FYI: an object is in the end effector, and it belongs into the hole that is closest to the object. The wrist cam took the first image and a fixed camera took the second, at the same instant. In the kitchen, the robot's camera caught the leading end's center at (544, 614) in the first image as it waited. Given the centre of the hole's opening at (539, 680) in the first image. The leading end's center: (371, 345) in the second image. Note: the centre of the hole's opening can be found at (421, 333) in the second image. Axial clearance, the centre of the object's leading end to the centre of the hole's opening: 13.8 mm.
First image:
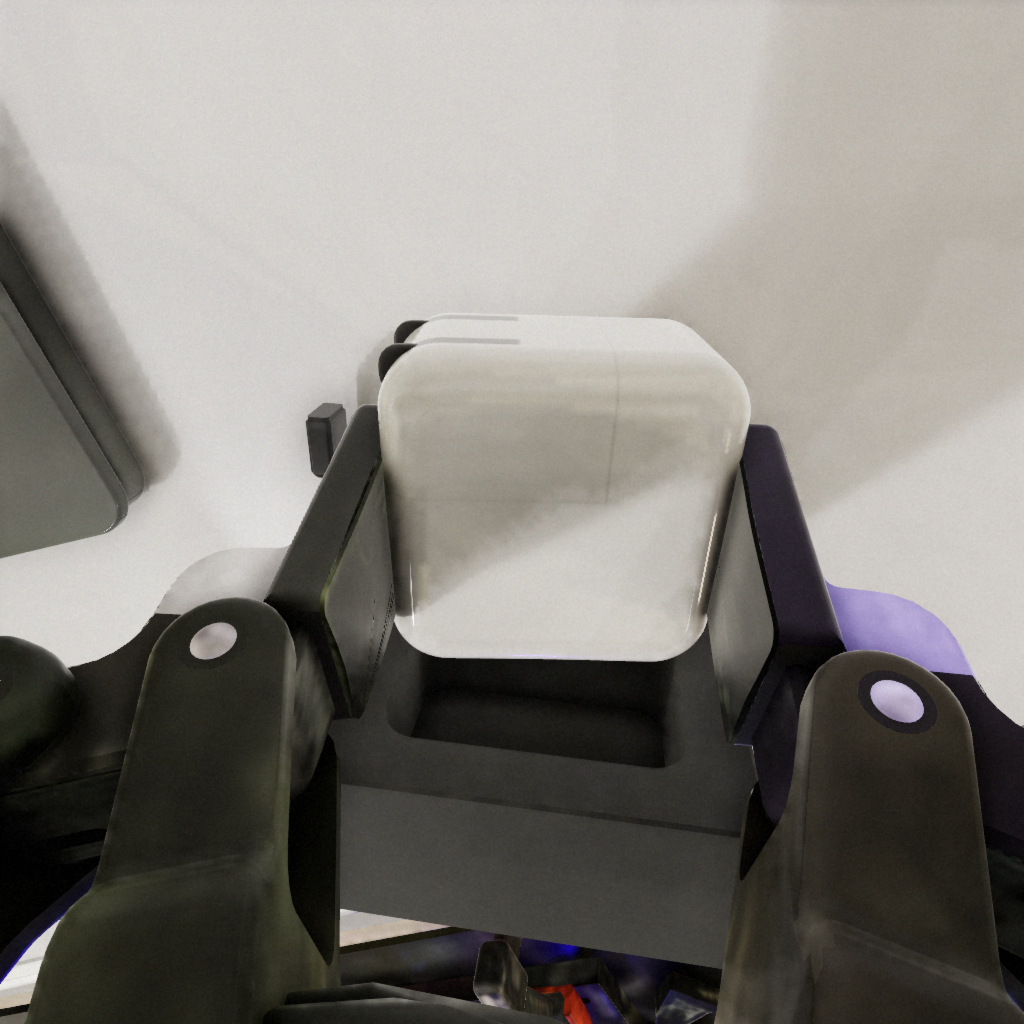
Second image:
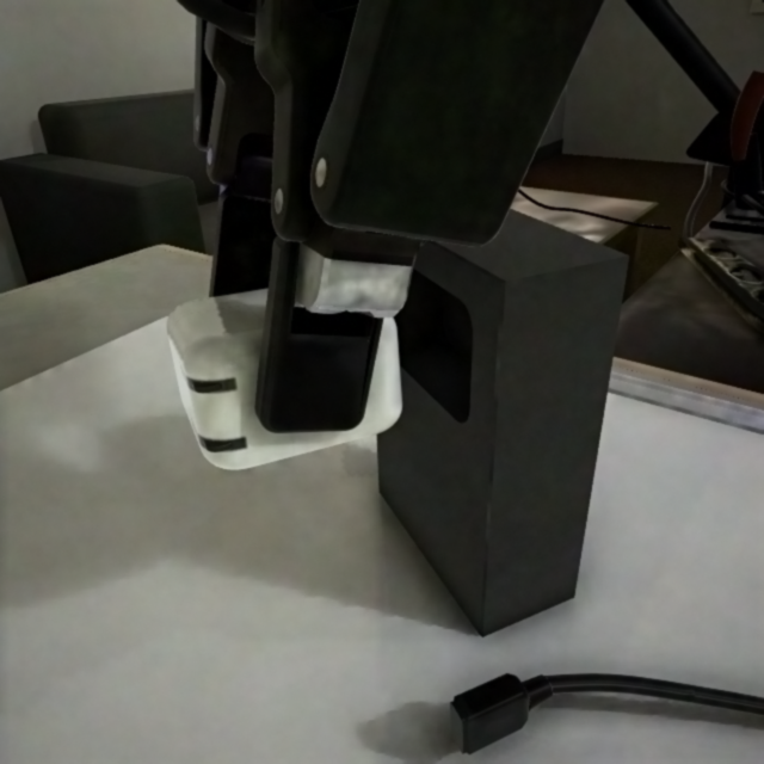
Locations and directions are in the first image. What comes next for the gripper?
Turn the object 8° clockwise, as seen from its tail end. Then guide it straight in.
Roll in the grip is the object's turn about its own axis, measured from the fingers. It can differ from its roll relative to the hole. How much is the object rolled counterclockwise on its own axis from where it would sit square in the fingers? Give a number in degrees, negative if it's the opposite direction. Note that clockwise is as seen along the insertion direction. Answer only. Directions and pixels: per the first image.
6
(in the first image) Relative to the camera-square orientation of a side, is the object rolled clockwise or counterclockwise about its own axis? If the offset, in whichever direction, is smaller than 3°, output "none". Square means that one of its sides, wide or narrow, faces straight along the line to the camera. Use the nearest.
counterclockwise
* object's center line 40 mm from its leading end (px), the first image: (560, 371)
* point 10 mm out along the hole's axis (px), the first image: (542, 634)
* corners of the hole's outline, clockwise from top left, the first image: (425, 611), (673, 638), (691, 772), (374, 732)
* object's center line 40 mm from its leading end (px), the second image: (206, 380)
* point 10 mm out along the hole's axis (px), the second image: (385, 341)
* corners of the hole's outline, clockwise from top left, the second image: (381, 246), (473, 308), (468, 432), (384, 350)
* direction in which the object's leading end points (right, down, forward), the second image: [0.91, -0.21, 0.34]
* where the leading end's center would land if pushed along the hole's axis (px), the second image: (421, 333)
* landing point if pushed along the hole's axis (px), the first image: (539, 680)
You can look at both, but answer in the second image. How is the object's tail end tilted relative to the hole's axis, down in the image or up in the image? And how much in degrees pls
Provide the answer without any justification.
up, 1°
